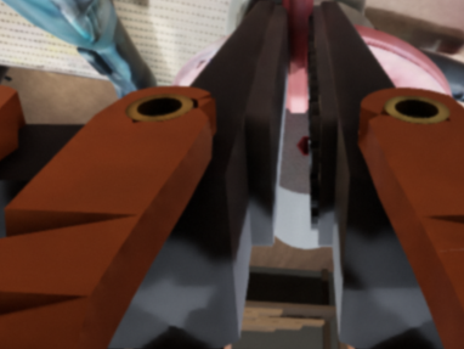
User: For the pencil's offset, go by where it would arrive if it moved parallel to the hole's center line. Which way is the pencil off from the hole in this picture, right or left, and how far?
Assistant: Left, 4.2 mm
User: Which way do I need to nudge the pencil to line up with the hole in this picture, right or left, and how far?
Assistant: Right, 4.2 mm
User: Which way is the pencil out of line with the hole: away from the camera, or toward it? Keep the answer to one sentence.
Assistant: It is out of line toward the camera.
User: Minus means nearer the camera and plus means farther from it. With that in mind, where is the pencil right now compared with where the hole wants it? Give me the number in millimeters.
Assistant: -7.4 mm
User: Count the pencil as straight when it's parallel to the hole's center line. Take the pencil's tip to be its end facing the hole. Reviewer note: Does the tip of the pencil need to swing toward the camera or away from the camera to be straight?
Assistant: The tip needs to swing 6° away from the camera.
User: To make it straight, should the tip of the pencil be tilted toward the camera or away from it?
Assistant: The tip should be tilted 6° away from the camera.
